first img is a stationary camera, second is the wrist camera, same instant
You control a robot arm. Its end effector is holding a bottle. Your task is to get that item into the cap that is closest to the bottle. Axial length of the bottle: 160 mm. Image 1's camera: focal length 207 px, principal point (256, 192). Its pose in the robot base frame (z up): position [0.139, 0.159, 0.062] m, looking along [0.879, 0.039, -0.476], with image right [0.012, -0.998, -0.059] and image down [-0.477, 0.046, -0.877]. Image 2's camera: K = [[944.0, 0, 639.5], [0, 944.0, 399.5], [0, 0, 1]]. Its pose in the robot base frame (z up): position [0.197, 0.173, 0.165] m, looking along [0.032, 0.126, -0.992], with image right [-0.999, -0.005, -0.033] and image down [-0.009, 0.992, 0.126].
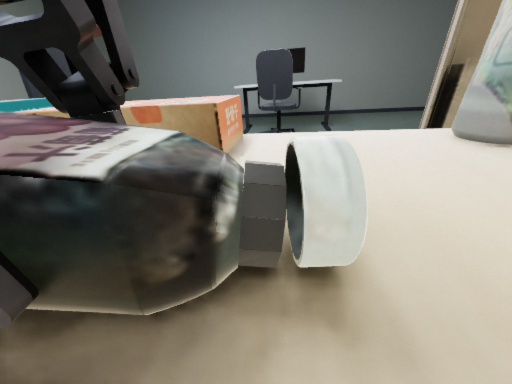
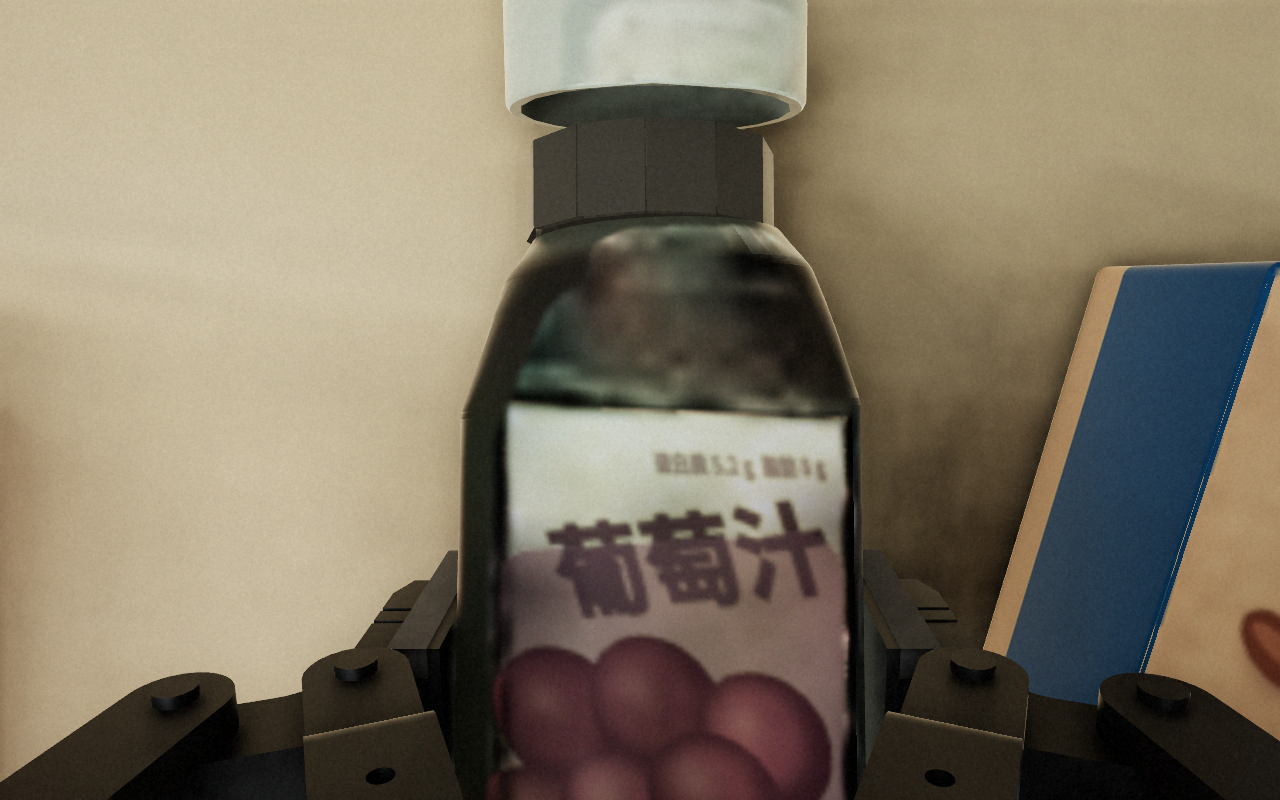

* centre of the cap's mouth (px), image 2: (655, 111)
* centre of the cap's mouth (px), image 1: (292, 201)
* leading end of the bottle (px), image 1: (276, 214)
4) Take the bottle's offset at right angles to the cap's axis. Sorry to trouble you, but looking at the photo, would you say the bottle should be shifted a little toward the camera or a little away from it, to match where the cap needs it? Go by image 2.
toward
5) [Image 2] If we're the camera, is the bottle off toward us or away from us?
away from us
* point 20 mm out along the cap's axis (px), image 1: (234, 203)
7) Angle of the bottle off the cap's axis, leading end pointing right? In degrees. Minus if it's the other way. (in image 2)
-1
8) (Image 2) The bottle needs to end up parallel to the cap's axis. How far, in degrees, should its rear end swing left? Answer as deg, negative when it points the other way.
1
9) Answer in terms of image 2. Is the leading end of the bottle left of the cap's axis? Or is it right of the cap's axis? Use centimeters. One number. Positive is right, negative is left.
-0.08
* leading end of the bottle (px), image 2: (649, 156)
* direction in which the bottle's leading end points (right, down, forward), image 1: [1.00, 0.08, 0.05]
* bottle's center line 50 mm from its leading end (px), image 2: (653, 487)
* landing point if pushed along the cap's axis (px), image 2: (649, 118)
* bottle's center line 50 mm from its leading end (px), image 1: (134, 203)
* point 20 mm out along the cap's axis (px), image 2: (654, 251)
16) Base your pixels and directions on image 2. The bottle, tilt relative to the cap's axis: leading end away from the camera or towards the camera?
away
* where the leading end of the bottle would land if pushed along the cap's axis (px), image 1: (291, 213)
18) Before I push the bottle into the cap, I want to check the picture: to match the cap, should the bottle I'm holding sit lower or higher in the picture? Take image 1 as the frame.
higher
